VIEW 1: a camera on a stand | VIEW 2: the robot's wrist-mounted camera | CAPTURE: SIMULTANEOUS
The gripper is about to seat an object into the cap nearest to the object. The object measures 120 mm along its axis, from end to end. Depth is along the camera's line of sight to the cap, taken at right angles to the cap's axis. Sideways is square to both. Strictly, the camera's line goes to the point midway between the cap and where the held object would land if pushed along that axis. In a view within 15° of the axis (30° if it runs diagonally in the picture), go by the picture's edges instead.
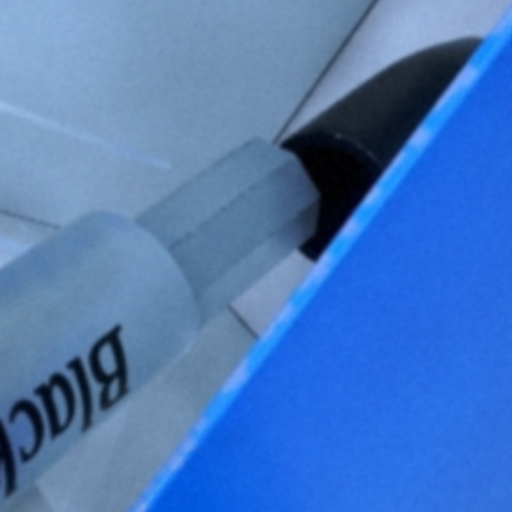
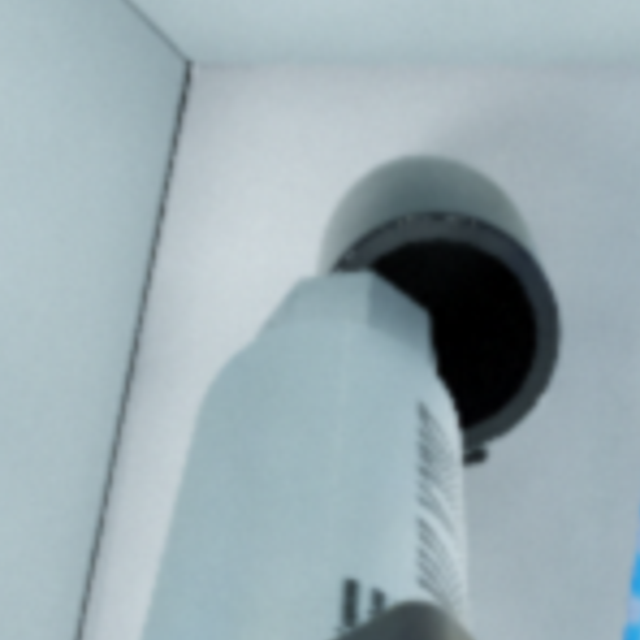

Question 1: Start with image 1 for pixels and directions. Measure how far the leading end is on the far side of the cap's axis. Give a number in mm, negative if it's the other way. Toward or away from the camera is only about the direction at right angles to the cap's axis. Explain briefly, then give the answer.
Image 1: leading end at [272, 192], cap at [332, 205]
Image 2: leading end at [346, 357], cap at [437, 337]
Let g be the gap along the axis, d the offset away from image 1's camera, and s the offset downward in image 1
s ≈ -6.6 mm
In image 1 it looks 5.2 mm out along the axis: 0.66 g + 0.75 d + 0.02 s = 5.2
In image 2 it looks -8.1 mm across the axis (right is positive): -0.57 d + 0.82 s = -8.1
Solving: g = 2.7 mm, d = 4.7 mm
Final answer: 4.7

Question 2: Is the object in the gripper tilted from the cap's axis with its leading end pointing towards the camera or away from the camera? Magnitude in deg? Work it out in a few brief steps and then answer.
Leading end at [272, 192]
30 mm back along its center line: [129, 301]
If it were straight, that would be at [137, 298]
The difference has a component of 7.6 px away from the camera
At about 5.13 px/mm, that's 7.6 / 5.13 = 1.5 mm
Its rear end leans asin(1.5 / 30) = 3° that way, so its leading end points towards the camera
Final answer: towards, 3°

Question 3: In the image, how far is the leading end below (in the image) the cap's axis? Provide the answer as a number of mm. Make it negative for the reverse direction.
-6.6
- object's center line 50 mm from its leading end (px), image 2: [325, 562]
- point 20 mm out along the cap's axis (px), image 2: [445, 396]
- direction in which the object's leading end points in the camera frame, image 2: [0.00, -0.26, 0.97]
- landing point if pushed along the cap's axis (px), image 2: [346, 349]
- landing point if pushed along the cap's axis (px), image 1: [283, 184]
